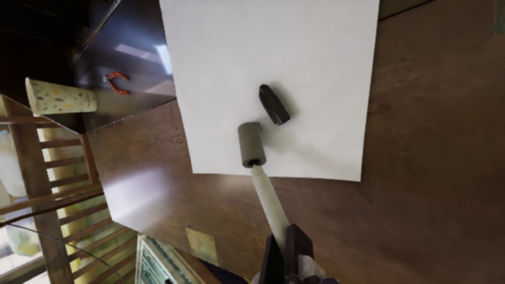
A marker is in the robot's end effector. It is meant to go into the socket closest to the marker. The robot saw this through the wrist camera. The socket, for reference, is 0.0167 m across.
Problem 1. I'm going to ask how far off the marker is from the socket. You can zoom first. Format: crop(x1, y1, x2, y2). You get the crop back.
crop(190, 120, 290, 220)
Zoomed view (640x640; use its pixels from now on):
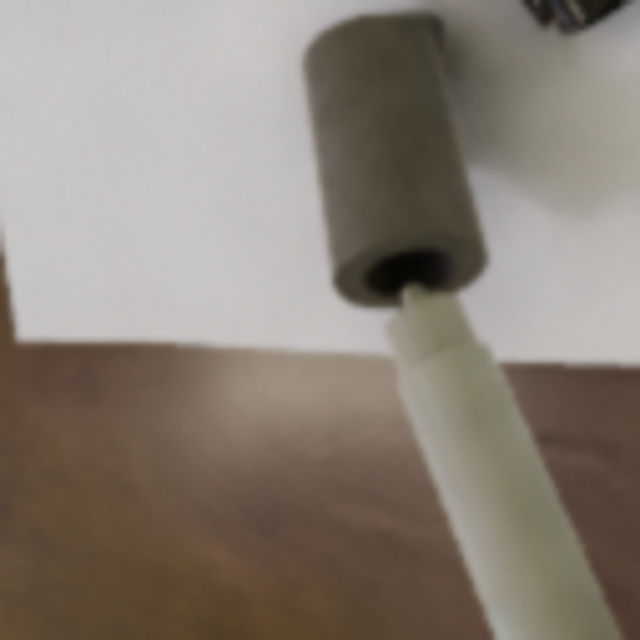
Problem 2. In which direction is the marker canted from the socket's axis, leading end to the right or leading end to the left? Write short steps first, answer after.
Leading end at [409, 285]
50 mm back along its center line: [534, 584]
If it were straight, that would be at [471, 604]
The difference has a component of 65.9 px to the right
At about 7.2 px/mm, that's 65.9 / 7.2 = 9.2 mm
Its tail end leans asin(9.2 / 50) = 11° that way, so its leading end points to the left
Answer: left
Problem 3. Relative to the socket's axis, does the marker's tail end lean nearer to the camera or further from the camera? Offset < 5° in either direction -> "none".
none
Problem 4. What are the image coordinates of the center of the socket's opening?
[411, 273]
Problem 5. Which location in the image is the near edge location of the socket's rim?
[407, 250]
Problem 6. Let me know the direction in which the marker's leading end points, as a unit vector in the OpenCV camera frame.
[-0.34, -0.75, 0.57]
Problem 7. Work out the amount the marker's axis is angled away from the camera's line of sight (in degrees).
63°
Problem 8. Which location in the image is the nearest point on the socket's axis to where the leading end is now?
[414, 290]
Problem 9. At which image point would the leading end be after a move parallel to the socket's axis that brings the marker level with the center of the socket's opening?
[406, 268]
